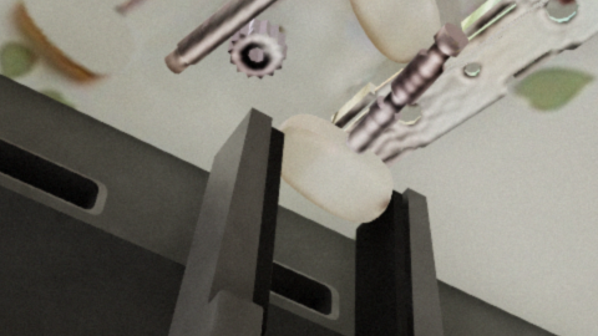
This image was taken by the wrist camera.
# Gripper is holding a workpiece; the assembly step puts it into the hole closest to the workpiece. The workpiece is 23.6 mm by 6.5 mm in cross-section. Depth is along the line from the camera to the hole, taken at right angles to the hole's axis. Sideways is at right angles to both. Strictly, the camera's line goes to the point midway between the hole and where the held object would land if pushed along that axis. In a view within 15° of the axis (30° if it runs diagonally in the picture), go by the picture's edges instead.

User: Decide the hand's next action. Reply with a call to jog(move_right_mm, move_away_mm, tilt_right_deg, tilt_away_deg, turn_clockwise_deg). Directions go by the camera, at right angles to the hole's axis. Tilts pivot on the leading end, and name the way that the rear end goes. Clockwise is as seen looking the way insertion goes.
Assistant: jog(5.2, 2.7, -3, 0, -12)
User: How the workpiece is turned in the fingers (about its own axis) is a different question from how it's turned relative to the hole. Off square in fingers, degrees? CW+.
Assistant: +12°
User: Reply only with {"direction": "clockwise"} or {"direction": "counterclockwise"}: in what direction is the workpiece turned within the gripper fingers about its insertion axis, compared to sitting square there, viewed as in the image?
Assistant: {"direction": "clockwise"}
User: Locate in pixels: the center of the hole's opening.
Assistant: [276, 278]
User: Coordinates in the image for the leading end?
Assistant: [310, 192]
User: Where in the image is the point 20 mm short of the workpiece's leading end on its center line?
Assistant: [375, 121]
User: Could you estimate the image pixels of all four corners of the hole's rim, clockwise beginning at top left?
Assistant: [221, 238], [332, 288], [331, 317], [217, 267]
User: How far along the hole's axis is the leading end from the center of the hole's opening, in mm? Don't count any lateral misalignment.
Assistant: 22.3 mm
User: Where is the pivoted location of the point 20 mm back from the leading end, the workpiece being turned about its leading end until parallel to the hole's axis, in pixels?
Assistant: [370, 117]
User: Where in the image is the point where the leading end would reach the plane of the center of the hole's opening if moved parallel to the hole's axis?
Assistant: [250, 268]
